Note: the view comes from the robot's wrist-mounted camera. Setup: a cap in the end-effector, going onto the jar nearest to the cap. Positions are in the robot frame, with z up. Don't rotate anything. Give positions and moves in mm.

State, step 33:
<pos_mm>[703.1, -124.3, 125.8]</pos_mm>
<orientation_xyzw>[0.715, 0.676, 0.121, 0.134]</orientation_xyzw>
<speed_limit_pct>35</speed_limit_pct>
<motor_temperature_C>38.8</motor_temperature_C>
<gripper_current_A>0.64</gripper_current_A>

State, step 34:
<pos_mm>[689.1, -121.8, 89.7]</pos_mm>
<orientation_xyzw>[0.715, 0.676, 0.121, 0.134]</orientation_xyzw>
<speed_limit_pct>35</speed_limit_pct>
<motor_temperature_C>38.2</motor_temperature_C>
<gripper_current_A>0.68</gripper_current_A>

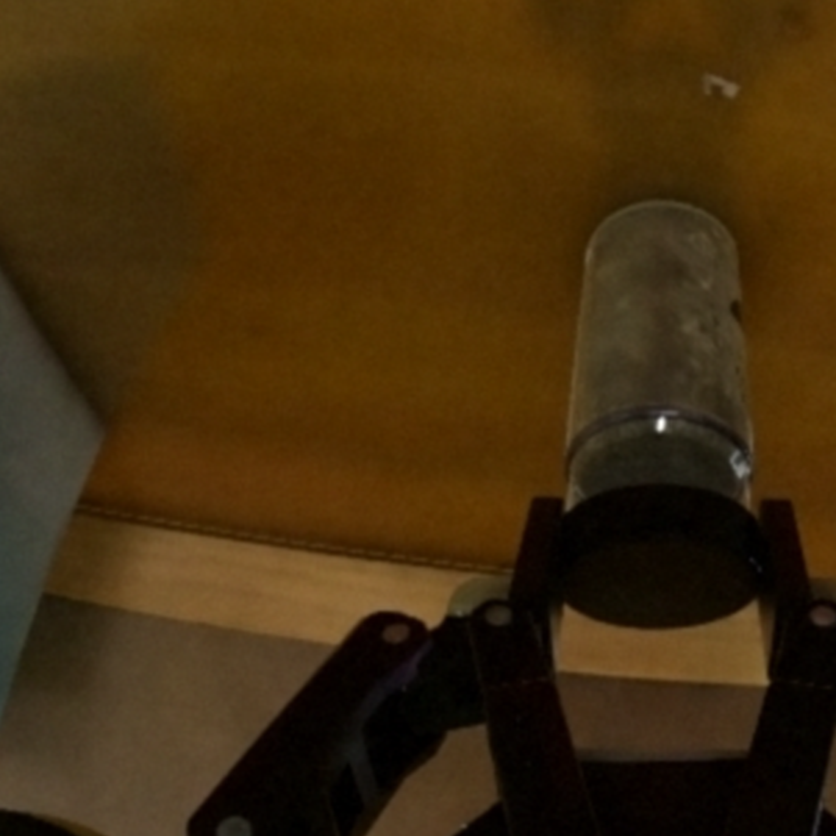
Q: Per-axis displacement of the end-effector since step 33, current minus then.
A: [-14.0, 2.5, -36.1]
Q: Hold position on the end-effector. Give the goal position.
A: [689.1, -121.8, 89.7]
